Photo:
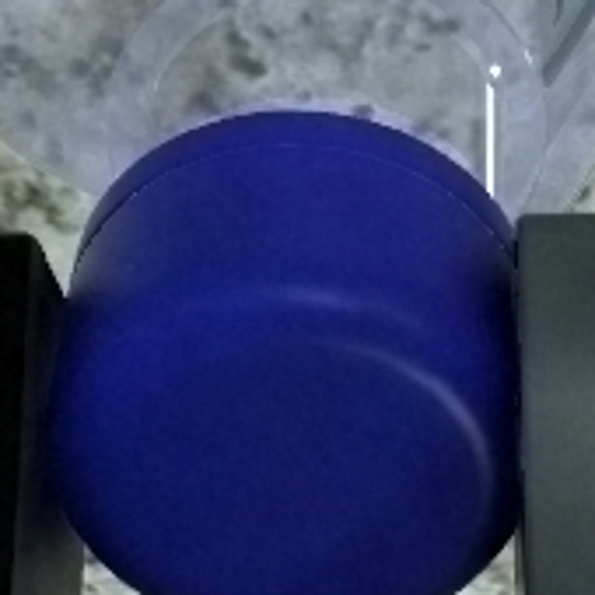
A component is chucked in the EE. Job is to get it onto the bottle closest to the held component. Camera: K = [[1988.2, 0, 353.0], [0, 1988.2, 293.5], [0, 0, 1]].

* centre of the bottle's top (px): (314, 259)
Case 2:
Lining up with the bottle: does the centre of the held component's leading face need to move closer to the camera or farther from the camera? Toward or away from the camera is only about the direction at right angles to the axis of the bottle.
closer
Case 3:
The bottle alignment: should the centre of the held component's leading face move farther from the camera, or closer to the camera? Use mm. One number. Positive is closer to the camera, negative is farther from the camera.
+2.3
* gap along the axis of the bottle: 1.8 mm
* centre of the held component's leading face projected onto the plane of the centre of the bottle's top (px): (303, 285)
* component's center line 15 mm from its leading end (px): (289, 454)
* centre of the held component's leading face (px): (302, 301)
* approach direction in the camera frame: [0.04, -0.61, 0.79]
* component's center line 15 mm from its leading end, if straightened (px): (286, 451)
